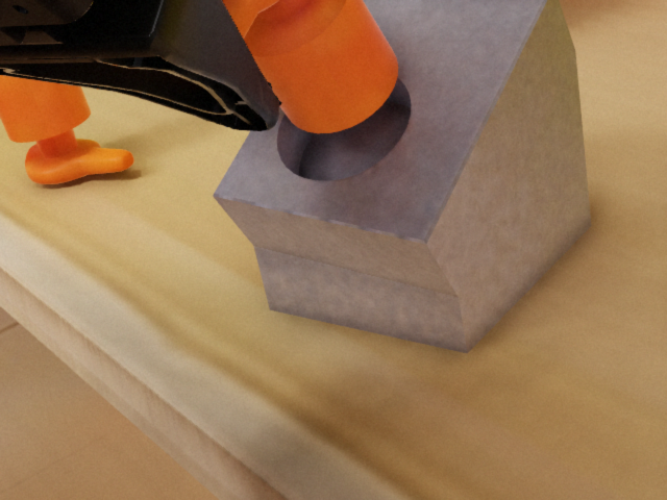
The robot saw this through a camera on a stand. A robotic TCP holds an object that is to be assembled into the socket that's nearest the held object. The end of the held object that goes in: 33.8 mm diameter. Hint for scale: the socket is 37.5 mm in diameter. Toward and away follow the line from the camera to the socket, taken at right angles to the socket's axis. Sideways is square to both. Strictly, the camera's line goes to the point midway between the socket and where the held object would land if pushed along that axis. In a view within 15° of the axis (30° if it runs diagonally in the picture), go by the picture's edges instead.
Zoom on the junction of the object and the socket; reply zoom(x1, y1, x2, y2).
zoom(220, 0, 520, 300)
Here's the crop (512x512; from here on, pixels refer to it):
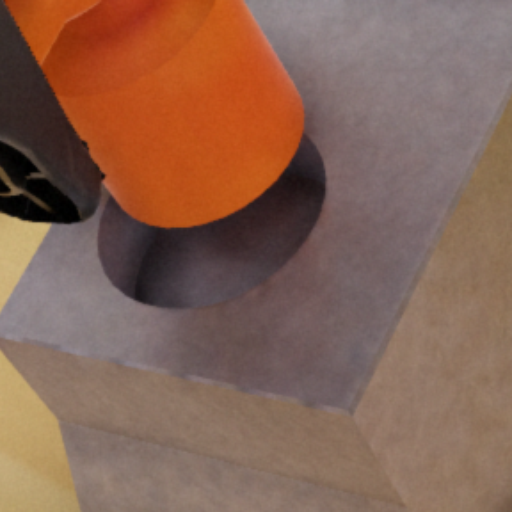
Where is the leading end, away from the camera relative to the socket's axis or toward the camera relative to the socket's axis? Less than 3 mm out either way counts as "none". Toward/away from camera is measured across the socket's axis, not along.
Away
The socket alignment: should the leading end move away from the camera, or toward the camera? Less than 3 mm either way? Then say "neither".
Toward
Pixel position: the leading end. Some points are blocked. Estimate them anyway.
(204, 142)
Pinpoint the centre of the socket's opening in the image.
(209, 209)
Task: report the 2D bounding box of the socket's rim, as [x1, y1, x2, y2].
[98, 115, 325, 308]
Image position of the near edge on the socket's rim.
(255, 287)
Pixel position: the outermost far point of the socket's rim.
(166, 137)
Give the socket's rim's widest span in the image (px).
246
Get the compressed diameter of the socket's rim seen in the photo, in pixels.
172
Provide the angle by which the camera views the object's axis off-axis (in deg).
47
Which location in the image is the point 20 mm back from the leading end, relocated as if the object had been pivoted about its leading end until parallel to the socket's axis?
(153, 56)
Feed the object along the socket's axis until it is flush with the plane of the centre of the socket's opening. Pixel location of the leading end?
(205, 144)
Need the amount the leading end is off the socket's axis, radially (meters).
0.014
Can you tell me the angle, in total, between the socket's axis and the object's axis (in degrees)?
0
